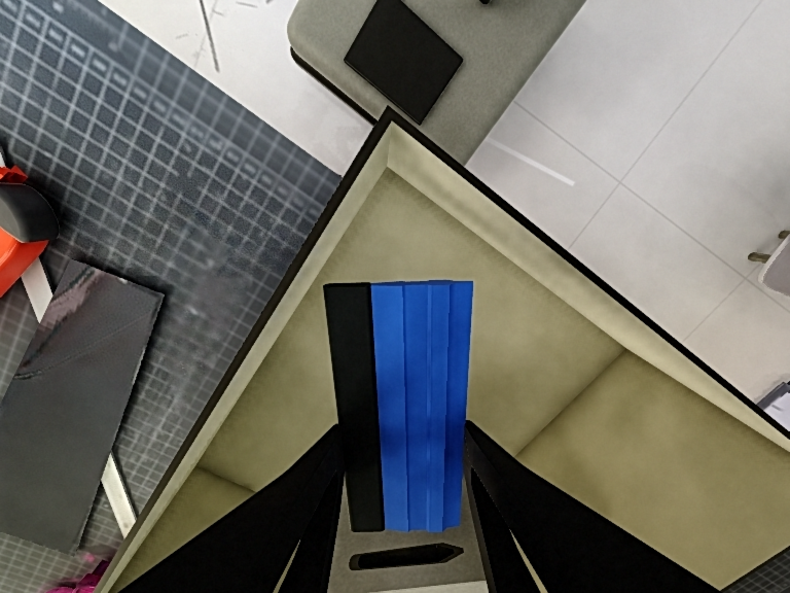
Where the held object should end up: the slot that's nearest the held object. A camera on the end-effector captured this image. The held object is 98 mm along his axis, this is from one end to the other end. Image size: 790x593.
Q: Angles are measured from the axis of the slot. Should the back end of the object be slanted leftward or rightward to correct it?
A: It should be slanted leftward.

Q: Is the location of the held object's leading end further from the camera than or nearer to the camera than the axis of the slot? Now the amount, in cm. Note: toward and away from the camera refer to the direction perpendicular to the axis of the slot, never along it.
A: 0.92 cm nearer
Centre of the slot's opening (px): (405, 556)
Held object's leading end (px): (404, 525)
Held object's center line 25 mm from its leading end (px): (403, 477)
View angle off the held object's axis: 34°
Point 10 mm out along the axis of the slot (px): (402, 541)
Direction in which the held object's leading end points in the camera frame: [0.03, 0.95, 0.32]
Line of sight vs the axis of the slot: 31°
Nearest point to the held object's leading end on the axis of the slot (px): (393, 505)
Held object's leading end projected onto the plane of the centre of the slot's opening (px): (416, 578)
